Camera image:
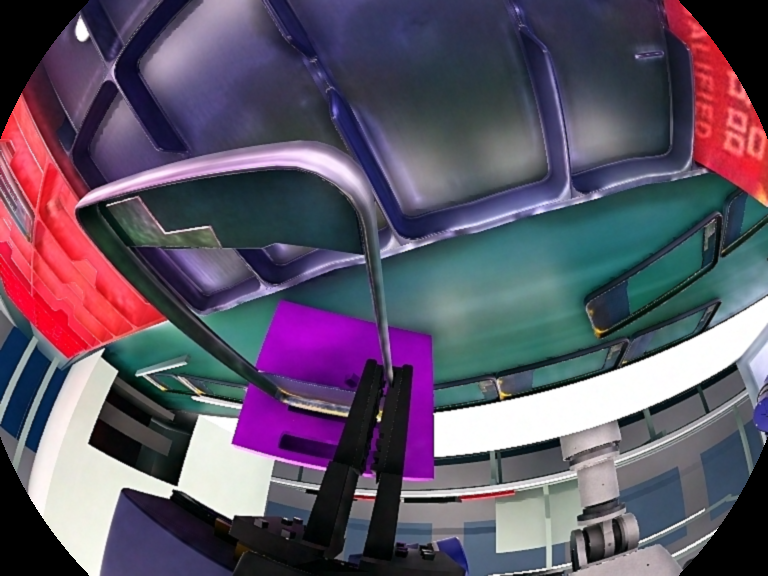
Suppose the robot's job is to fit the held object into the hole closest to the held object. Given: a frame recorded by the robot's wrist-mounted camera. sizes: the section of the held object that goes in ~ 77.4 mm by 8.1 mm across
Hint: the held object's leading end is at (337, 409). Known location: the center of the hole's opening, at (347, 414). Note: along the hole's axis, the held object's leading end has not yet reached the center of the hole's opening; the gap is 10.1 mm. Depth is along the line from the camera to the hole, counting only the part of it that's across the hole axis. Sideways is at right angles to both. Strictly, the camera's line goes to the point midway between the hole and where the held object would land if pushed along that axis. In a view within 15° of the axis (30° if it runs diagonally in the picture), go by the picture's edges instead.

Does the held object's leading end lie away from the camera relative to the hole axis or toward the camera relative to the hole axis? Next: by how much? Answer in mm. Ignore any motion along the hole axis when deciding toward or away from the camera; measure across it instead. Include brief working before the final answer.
Leading end at (337, 409), hole at (347, 414)
Gap along the axis ≈ 10.1 mm
Pushed straight in, it lands at (335, 414)
Its miss has a component of 5.2 px toward the camera
Scale that way ≈ 1.35 px/mm
Offset = 5.2 / 1.35 = 3.9 mm
=> Toward, 3.9 mm
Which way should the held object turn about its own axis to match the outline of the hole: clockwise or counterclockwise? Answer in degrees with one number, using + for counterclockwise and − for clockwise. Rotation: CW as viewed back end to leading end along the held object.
4
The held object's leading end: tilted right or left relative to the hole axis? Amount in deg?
Right, 15 degrees
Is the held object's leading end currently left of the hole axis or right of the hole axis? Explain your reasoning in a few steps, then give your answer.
Leading end at (337, 409), hole at (347, 414)
Gap along the axis ≈ 10.1 mm
Pushed straight in, it lands at (335, 414)
Its miss has a component of 10.9 px left
Scale that way ≈ 1.49 px/mm
Offset = 10.9 / 1.49 = 7.3 mm
=> Left
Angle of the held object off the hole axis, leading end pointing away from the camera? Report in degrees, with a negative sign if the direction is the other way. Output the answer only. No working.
15
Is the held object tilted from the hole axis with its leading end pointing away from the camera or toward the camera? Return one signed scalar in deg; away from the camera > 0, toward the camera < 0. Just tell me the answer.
15
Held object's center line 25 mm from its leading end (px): (327, 401)
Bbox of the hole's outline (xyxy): [287, 394, 404, 431]
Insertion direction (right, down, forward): [-0.28, 0.66, 0.69]
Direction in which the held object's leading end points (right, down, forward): [0.06, 0.58, 0.81]
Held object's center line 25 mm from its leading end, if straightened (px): (343, 396)
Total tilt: 21 degrees
